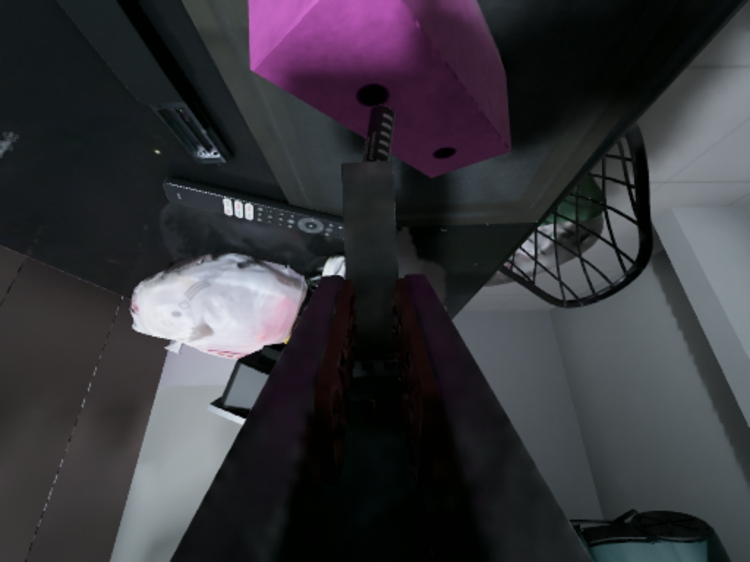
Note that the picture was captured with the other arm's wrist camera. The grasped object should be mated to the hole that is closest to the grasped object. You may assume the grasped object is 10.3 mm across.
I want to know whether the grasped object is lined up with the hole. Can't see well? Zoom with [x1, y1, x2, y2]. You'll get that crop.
[290, 40, 500, 250]
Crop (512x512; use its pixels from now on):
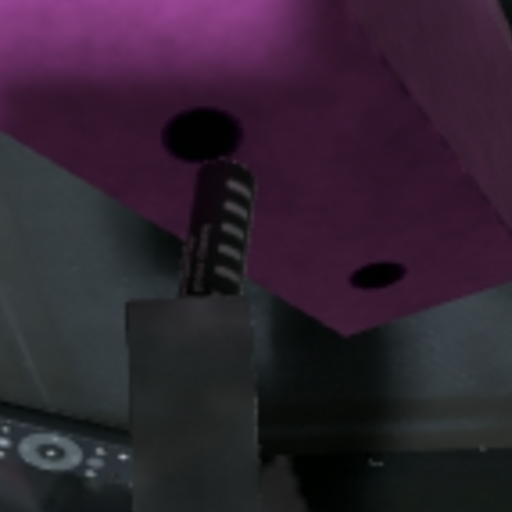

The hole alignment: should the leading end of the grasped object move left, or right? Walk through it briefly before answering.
Leading end at [225, 178], hole at [202, 137]
Gap along the axis ≈ 14.2 mm
Pushed straight in, it lands at [221, 95]
Its miss has a component of 21.2 px right
Scale that way ≈ 5.85 px/mm
Offset = 21.2 / 5.85 = 3.6 mm
Final answer: Left

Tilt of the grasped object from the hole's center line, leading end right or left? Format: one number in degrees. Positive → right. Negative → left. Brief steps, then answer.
Leading end at [225, 178]
10 mm back along its center line: [217, 237]
If it were straight, that would be at [228, 238]
The difference has a component of 10.9 px left
At about 6.17 px/mm, that's 10.9 / 6.17 = 1.8 mm
Its back end leans asin(1.8 / 10) = 10° that way, so its leading end points right
Final answer: 10

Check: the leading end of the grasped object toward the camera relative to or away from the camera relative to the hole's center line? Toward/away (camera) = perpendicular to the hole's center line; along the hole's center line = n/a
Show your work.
Leading end at [225, 178], hole at [202, 137]
Gap along the axis ≈ 14.2 mm
Pushed straight in, it lands at [221, 95]
Its miss has a component of 40.1 px toward the camera
Scale that way ≈ 4.23 px/mm
Offset = 40.1 / 4.23 = 9.5 mm
Final answer: Toward

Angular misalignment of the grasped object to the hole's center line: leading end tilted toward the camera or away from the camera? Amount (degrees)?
Away, 1 deg
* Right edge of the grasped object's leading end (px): [257, 181]
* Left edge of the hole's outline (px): [165, 140]
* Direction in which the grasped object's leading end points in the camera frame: [0.13, -0.99, 0.06]
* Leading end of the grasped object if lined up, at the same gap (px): [206, 214]
